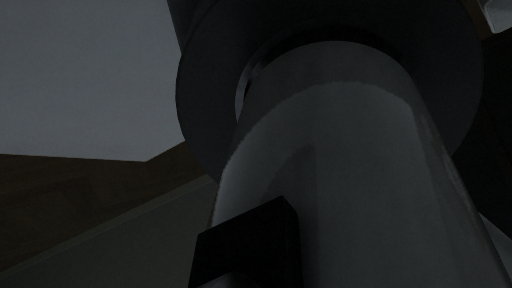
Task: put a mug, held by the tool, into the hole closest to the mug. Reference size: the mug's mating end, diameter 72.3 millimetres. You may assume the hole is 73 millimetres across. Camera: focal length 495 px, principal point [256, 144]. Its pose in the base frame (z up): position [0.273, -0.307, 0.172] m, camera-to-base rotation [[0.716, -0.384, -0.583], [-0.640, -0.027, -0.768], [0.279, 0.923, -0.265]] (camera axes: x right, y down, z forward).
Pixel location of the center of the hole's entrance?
[327, 106]
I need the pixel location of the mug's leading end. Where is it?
[329, 121]
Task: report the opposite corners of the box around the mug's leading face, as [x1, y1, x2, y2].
[242, 40, 421, 186]
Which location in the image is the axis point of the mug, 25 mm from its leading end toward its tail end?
[332, 161]
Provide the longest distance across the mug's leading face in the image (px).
179
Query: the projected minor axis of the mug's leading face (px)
146
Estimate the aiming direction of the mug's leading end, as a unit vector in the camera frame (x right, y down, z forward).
[0.08, -0.61, 0.79]
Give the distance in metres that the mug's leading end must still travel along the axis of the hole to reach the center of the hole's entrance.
0.0183 m
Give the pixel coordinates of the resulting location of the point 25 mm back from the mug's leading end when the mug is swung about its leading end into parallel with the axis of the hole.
[338, 158]
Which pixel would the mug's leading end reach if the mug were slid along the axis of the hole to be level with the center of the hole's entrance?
[324, 98]
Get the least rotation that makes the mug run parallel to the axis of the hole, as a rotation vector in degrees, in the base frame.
[1, 4, -4]
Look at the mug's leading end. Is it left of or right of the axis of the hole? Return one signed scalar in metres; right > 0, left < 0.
-0.0006
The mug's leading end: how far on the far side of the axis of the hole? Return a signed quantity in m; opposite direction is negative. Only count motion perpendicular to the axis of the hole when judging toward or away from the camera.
-0.0040
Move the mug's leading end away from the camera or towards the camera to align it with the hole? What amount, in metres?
0.0040 m away
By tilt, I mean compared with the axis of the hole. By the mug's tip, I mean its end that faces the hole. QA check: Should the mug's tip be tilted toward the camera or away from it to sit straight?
The tip should be tilted 2° away from the camera.
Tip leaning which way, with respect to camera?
Toward the camera.
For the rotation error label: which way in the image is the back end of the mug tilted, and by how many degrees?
Left, 5°
